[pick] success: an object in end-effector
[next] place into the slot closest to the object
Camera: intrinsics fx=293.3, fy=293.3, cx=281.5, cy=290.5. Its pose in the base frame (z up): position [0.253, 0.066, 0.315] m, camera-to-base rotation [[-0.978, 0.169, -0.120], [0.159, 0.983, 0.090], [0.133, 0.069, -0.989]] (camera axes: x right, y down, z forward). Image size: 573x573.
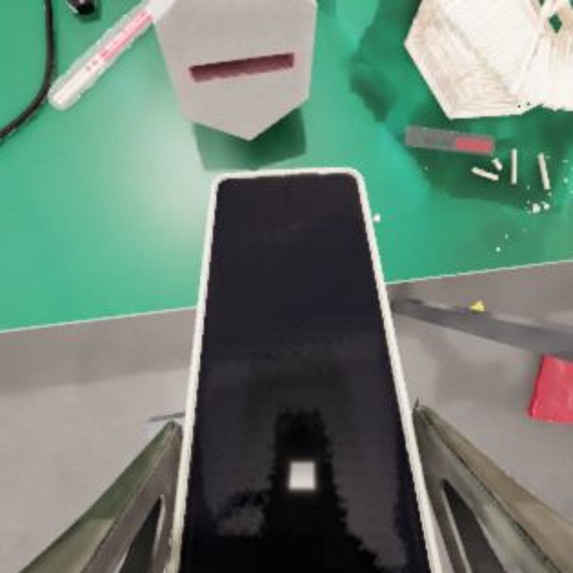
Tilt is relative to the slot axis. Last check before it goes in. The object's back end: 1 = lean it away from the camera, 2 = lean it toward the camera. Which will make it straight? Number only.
1
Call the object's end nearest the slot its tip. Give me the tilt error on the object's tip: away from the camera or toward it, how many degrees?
Away from the camera, 6°
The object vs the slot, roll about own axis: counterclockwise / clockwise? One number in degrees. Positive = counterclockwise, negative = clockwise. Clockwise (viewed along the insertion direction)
3
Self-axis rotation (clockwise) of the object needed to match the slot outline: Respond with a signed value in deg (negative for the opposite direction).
3
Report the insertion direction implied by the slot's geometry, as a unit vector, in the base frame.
[0.05, -0.87, -0.48]
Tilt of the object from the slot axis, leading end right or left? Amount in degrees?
right, 12°
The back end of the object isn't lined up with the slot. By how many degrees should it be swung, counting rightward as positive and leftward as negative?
+12°
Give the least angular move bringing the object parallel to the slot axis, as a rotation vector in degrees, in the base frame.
[-2, -7, 12]
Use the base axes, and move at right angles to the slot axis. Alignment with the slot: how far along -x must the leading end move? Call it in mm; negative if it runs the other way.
1.3
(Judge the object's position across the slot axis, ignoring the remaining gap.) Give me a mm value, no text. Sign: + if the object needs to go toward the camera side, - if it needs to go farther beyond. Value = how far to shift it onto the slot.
-13.2
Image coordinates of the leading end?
(286, 176)
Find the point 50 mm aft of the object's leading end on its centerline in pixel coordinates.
(289, 258)
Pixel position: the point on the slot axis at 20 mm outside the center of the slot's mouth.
(249, 84)
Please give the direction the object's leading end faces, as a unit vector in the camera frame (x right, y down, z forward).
[-0.02, -0.90, 0.44]
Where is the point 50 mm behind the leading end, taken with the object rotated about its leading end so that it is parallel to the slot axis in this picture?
(315, 257)
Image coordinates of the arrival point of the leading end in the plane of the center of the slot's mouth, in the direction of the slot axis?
(239, 45)
